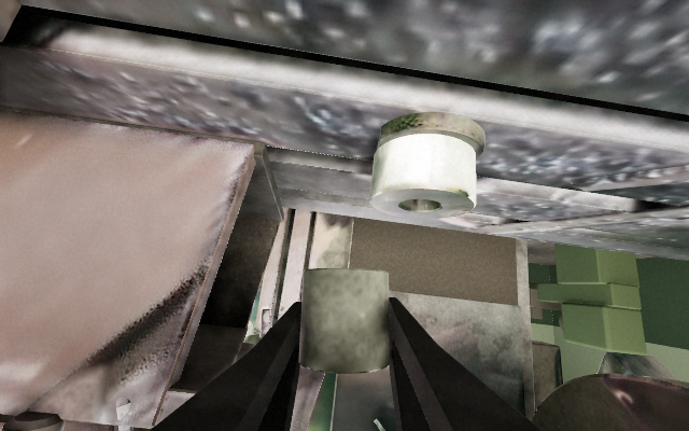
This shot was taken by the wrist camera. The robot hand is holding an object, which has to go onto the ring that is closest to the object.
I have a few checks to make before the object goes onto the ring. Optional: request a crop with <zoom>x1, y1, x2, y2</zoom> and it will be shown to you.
<zoom>210, 21, 620, 431</zoom>
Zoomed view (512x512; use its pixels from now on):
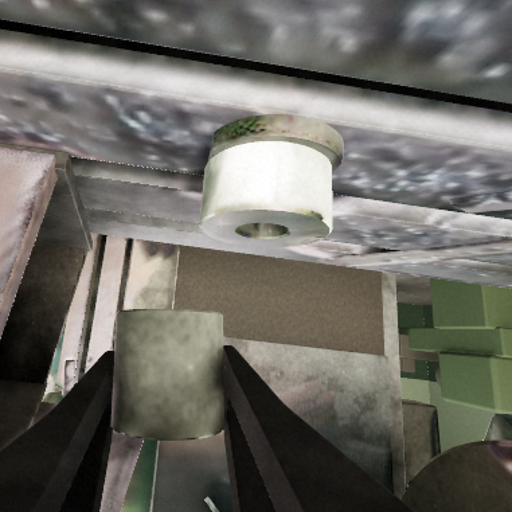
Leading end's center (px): (169, 312)
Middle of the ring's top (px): (262, 231)
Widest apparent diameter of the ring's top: 132 px
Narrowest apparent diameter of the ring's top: 39 px
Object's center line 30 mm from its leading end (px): (167, 414)
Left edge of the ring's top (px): (198, 227)
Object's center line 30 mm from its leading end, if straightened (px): (158, 413)
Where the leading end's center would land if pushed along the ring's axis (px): (178, 229)

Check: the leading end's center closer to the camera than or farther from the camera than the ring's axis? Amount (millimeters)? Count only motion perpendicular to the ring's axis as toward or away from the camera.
Farther, 5 mm

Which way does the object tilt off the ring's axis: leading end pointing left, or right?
Left

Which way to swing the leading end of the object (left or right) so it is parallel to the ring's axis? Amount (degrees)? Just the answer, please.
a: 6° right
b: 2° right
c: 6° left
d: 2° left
a
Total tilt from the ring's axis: 6°
